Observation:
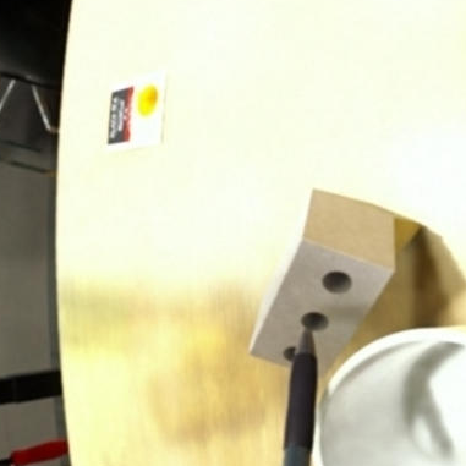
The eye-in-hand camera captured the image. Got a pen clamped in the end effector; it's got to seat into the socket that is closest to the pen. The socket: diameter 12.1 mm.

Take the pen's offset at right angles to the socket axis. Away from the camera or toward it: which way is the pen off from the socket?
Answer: toward
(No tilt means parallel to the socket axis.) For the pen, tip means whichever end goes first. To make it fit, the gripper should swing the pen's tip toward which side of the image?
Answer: Right
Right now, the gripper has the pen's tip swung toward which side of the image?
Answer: Left
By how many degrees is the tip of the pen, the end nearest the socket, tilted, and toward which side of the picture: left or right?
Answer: 4° to the left
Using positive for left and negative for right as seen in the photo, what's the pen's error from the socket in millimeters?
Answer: +2.5 mm
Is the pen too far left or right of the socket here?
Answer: left
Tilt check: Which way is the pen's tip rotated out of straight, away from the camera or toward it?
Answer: The tip is rotated 6° toward the camera.
